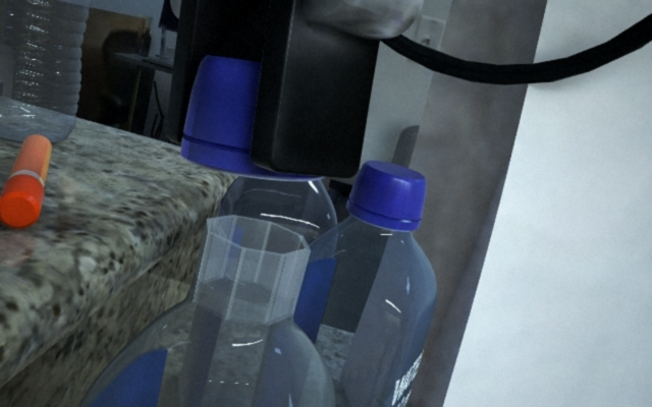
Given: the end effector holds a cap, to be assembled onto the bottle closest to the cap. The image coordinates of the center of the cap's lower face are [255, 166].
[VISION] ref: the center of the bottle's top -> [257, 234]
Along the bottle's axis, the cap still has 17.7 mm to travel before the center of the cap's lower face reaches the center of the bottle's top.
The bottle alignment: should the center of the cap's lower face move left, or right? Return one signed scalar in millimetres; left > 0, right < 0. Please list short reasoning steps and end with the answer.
Bottom at [255, 166], bottle at [257, 234]
Gap along the axis ≈ 17.7 mm
Pushed straight on, it lands at [237, 243]
Its miss has a component of 17.6 px left
Scale that way ≈ 4.41 px/mm
Offset = 17.6 / 4.41 = 4.0 mm
Final answer: -4.0
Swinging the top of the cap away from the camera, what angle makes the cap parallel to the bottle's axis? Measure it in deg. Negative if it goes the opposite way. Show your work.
If it were straight, the cap would be seen about 78° from end-on
It's seen about 81° from end-on
Its top leans 81 - 78 = 3° farther from the camera, so its bottom points closer to the camera
Final answer: -3
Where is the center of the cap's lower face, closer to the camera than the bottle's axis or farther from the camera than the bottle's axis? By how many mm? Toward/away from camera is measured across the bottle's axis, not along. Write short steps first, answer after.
Bottom at [255, 166], bottle at [257, 234]
Gap along the axis ≈ 17.7 mm
Pushed straight on, it lands at [237, 243]
Its miss has a component of 14.0 px closer to the camera
Scale that way ≈ 1.4 px/mm
Offset = 14.0 / 1.4 = 10.0 mm
Final answer: 10.0 mm closer
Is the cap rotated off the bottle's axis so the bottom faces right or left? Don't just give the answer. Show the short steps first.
Bottom at [255, 166]
10 mm back along its center line: [261, 120]
If it were straight, that would be at [266, 121]
The difference has a component of 5.1 px left
At about 4.81 px/mm, that's 5.1 / 4.81 = 1.1 mm
Its top leans asin(1.1 / 10) = 6° that way, so its bottom points right
Final answer: right
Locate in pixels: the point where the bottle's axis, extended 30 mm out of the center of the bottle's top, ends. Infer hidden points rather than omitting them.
[288, 110]
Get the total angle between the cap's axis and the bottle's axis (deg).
7
